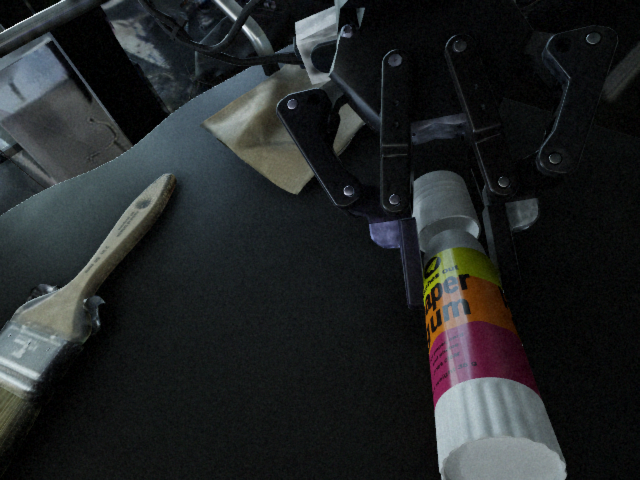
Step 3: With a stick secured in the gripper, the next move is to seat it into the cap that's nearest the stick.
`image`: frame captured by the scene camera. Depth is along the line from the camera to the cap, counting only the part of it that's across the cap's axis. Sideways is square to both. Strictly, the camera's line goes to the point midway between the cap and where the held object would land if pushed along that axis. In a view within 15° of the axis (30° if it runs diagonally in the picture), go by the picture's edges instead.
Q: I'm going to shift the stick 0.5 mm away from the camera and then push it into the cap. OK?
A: Not yet. Swing the stick's back end 2° right and 23° away from the camera, pivoting on its leading end. Then make that move, and slide it straight in.
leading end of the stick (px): (452, 252)
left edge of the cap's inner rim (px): (419, 244)
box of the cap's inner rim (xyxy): [418, 216, 478, 254]
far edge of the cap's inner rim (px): (453, 252)
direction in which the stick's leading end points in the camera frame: [0.14, -0.50, 0.85]
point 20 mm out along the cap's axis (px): (458, 271)
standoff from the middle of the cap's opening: 9.6 mm
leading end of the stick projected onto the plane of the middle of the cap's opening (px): (447, 236)
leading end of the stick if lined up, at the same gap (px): (453, 252)
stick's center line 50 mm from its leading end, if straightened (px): (482, 354)
